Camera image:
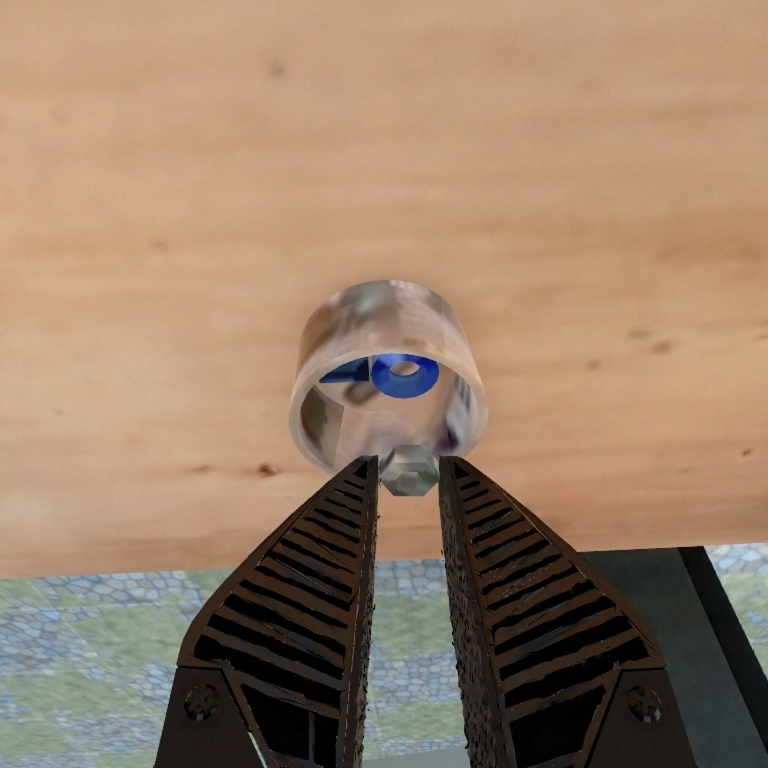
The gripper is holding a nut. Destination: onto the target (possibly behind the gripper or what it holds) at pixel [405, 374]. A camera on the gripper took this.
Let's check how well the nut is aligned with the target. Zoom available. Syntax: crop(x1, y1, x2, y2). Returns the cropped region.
crop(260, 270, 500, 510)
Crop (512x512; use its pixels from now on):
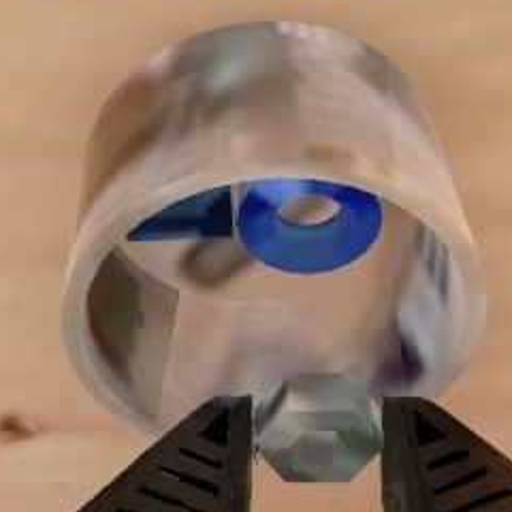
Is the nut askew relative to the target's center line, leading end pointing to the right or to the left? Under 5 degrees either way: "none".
none
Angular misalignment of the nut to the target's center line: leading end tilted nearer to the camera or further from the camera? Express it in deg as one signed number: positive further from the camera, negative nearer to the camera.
1
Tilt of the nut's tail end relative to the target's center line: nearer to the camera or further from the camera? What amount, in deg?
1 degree nearer
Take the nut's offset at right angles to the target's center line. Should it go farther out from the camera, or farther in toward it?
Farther in toward the camera, 8.9 mm.
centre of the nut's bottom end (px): (317, 410)
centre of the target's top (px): (309, 222)
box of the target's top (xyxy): [237, 166, 381, 274]
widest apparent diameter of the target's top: 145 px
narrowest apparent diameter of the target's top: 108 px
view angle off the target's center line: 41 degrees
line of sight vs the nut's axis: 49 degrees
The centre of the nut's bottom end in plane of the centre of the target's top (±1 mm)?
no
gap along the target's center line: 19.1 mm
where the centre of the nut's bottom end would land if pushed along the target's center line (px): (309, 281)
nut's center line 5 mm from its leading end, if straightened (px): (319, 448)
